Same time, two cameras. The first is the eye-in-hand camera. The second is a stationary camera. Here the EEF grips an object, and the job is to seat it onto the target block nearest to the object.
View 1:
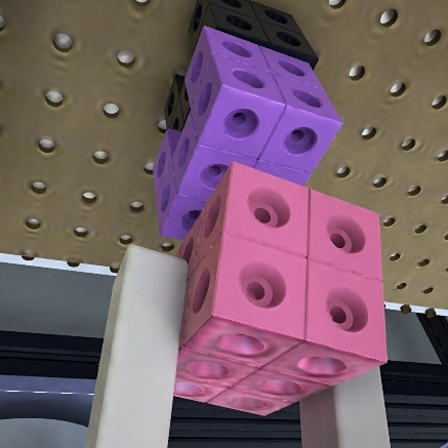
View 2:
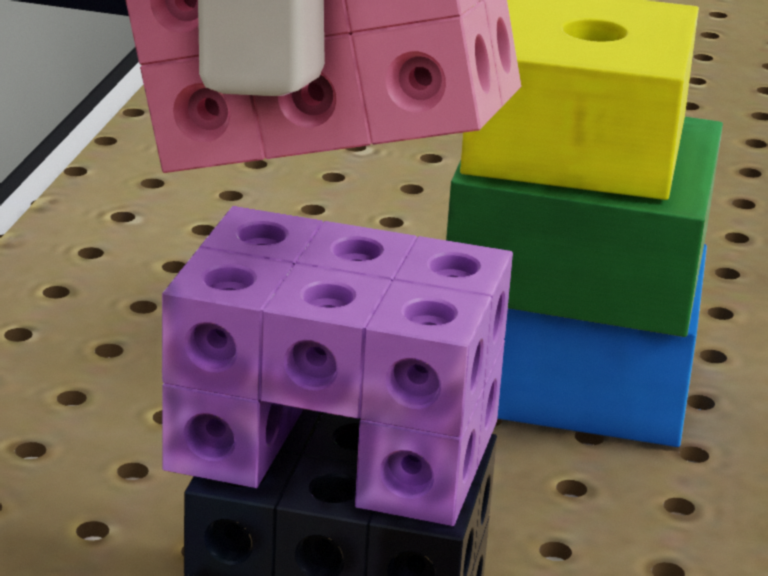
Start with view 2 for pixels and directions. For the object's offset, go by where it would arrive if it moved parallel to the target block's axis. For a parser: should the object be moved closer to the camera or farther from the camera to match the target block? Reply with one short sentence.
It should be moved closer to the camera.

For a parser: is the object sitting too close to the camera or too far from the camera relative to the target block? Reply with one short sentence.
It is too far from the camera.

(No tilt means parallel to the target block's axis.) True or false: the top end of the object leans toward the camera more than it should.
False

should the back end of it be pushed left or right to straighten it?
right
